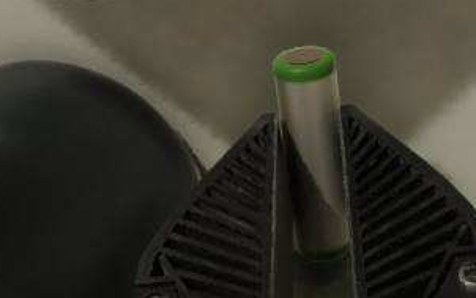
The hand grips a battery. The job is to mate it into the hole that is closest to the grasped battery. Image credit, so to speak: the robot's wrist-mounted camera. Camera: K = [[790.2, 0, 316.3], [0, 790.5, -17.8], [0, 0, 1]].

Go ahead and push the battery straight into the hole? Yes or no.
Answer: No. Swing the battery's rear end 7 degrees toward the camera, pivoting on its leading end. Move the battery 2 mm left and 4 mm toward the camera. Then slide it straight in.
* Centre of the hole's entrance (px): [318, 263]
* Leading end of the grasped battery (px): [325, 249]
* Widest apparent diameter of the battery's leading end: 55 px
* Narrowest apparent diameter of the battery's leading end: 33 px
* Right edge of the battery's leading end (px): [353, 245]
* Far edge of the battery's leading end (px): [323, 233]
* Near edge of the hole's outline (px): [320, 286]
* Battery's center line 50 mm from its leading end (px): [303, 56]
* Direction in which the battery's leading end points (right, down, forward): [0.10, 0.95, 0.28]
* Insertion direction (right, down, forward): [0.08, 0.91, 0.40]
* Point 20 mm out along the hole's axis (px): [311, 195]
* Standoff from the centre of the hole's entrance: 1 mm
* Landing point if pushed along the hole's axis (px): [325, 251]
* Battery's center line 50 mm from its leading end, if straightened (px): [308, 68]
